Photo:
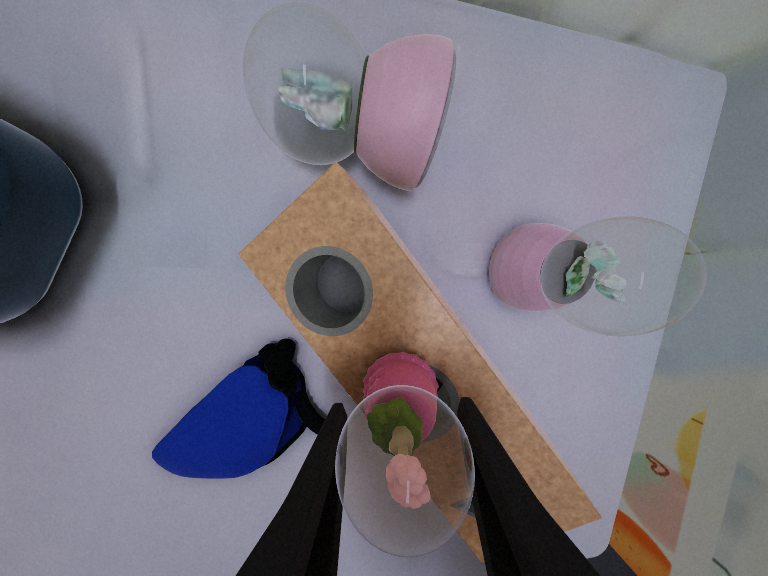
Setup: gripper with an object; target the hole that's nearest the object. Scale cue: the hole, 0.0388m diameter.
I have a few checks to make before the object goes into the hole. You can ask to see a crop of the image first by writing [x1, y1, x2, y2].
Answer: [230, 266, 540, 576]
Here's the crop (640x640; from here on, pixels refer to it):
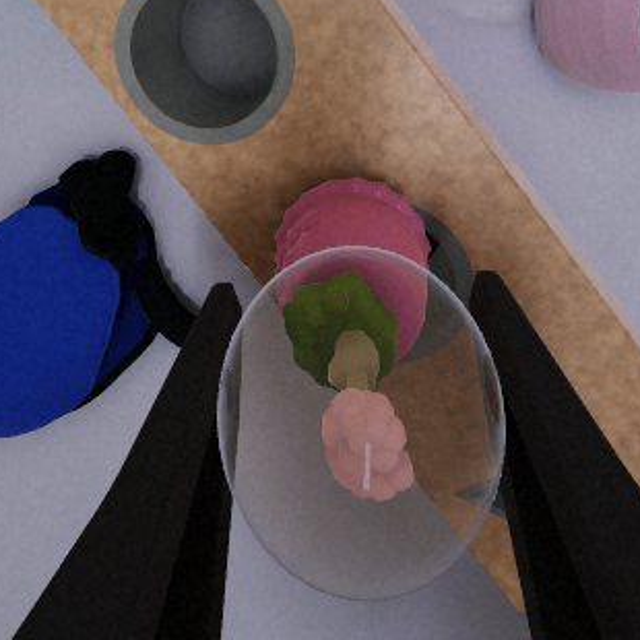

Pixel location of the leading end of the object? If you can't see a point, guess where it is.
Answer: (351, 246)

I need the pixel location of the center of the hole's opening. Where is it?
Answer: (378, 282)

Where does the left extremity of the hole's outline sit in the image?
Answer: (305, 271)

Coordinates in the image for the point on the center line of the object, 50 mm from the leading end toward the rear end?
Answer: (359, 434)

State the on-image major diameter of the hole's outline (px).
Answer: 153 px

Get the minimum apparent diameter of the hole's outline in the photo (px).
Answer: 133 px

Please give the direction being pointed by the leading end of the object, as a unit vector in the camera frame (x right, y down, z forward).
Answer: [0.04, -0.17, 0.99]

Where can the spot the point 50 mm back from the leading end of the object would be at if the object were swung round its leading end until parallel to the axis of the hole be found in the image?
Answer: (323, 434)

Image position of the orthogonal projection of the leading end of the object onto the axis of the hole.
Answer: (378, 293)

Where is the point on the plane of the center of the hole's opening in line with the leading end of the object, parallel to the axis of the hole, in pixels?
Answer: (353, 237)

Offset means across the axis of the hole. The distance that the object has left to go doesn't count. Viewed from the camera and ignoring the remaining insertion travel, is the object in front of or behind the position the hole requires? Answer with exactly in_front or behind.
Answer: in_front

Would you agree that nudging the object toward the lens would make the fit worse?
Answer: Yes

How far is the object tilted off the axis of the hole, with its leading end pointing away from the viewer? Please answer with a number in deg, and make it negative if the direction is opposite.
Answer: 1

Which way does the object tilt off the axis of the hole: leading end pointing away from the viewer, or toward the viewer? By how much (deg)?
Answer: Away, 1°

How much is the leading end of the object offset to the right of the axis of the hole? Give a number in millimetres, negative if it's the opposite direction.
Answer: -8

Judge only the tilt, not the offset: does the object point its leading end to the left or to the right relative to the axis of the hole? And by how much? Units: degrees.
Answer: Left, 6°

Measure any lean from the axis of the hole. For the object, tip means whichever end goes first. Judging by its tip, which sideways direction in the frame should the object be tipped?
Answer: Right
